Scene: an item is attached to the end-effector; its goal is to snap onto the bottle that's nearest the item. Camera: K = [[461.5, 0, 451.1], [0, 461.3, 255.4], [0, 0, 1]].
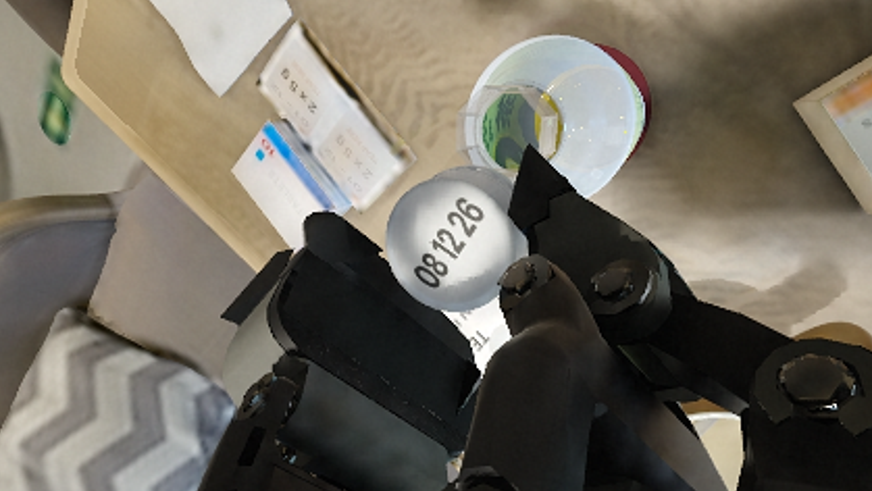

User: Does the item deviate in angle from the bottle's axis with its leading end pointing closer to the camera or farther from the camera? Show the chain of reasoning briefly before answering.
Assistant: Leading end at (473, 227)
20 mm back along its center line: (446, 247)
If it were straight, that would be at (441, 248)
The difference has a component of 4.8 px closer to the camera
At about 4.06 px/mm, that's 4.8 / 4.06 = 1.2 mm
Its back end leans asin(1.2 / 20) = 3° that way, so its leading end points farther from the camera
=> Farther
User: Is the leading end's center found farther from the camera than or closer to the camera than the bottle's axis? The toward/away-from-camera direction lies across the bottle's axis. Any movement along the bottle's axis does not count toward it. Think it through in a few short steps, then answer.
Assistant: Leading end at (473, 227), bottle at (499, 134)
Gap along the axis ≈ 15.6 mm
Pushed straight on, it lands at (491, 215)
Its miss has a component of 36.3 px farther from the camera
Scale that way ≈ 3.44 px/mm
Offset = 36.3 / 3.44 = 10.6 mm
=> Farther
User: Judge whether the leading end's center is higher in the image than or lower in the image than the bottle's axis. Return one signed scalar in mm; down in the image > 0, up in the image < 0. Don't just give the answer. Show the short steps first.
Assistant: Leading end at (473, 227), bottle at (499, 134)
Gap along the axis ≈ 15.6 mm
Pushed straight on, it lands at (491, 215)
Its miss has a component of 72.3 px down in the image
Scale that way ≈ 3.63 px/mm
Offset = 72.3 / 3.63 = 19.9 mm
=> 19.9
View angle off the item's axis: 21°
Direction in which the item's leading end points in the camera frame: [0.33, -0.27, 0.90]
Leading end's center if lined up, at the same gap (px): (479, 137)
